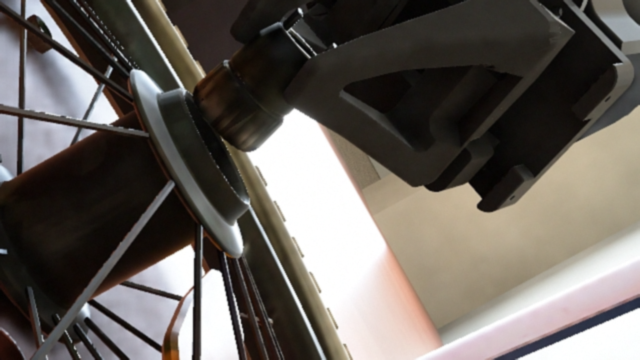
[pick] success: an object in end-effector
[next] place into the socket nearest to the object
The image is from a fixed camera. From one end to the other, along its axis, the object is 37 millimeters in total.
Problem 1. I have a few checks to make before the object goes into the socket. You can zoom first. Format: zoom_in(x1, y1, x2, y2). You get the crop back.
zoom_in(100, 0, 430, 330)
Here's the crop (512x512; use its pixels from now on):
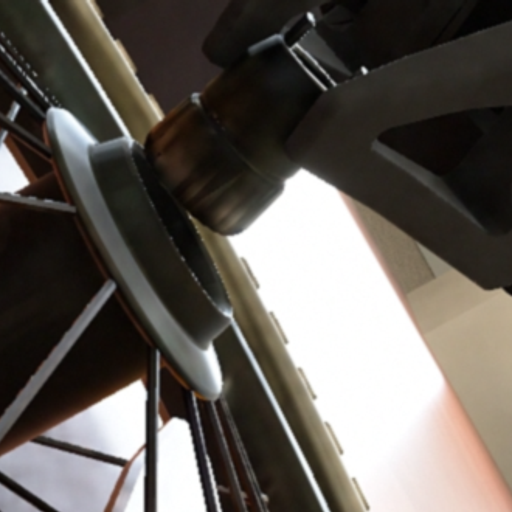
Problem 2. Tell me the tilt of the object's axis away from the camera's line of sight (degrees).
75.9
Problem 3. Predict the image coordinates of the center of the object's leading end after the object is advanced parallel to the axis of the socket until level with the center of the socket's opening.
(162, 205)
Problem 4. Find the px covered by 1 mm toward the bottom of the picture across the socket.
5.6
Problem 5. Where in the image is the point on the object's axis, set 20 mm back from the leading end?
(268, 113)
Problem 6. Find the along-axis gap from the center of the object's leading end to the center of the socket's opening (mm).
4.8
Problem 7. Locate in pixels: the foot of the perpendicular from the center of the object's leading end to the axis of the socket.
(204, 215)
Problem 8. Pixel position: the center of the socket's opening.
(181, 228)
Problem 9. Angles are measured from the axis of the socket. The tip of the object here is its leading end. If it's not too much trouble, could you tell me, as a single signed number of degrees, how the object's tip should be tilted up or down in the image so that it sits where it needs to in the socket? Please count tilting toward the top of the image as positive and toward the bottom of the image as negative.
+13.9°
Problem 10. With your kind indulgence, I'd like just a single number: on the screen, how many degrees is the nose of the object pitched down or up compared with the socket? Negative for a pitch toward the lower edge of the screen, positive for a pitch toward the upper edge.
-13.9°
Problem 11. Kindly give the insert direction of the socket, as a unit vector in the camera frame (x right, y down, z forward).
[-0.87, 0.48, 0.07]
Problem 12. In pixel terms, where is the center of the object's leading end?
(186, 191)
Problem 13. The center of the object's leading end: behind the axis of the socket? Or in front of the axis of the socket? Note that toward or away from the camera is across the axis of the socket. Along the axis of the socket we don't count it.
in front
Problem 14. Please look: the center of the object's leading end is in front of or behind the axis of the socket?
in front
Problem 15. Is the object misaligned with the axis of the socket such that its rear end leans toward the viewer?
yes
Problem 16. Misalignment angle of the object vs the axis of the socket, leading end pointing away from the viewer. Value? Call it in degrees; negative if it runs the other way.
7.7
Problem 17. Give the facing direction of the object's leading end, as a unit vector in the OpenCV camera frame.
[-0.72, 0.66, 0.21]
